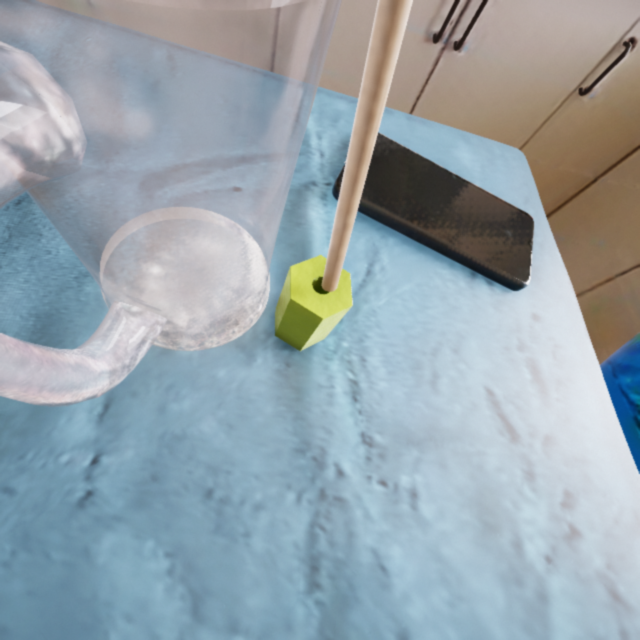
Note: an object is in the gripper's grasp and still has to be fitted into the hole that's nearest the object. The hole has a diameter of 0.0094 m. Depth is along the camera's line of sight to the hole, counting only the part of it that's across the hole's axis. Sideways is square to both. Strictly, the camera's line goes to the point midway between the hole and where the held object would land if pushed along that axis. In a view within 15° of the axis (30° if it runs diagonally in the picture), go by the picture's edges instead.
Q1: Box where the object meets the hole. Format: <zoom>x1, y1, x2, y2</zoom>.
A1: <zoom>280, 230, 380, 330</zoom>
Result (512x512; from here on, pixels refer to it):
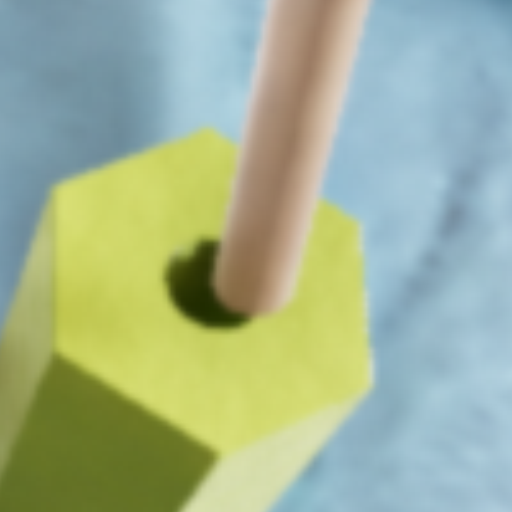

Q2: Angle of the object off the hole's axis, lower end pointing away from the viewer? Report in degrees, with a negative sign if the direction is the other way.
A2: -4

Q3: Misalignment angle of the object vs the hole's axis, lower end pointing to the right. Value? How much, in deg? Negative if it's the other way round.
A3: 12

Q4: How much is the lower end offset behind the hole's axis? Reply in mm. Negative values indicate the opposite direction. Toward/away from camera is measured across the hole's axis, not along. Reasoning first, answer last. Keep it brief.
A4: Lower end at (251, 288), hole at (214, 283)
Gap along the axis ≈ 6.9 mm
Pushed straight in, it lands at (229, 325)
Its miss has a component of 28.2 px toward the viewer
Scale that way ≈ 9.45 px/mm
Offset = 28.2 / 9.45 = 3.0 mm
=> -3.0

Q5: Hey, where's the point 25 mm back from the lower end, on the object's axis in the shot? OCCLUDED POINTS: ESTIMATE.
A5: (300, 76)

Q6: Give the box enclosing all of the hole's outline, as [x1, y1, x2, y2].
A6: [163, 238, 264, 329]

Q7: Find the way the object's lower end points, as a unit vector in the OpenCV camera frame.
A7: [-0.12, 0.53, 0.84]

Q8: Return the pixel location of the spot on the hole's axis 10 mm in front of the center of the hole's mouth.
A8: (247, 226)
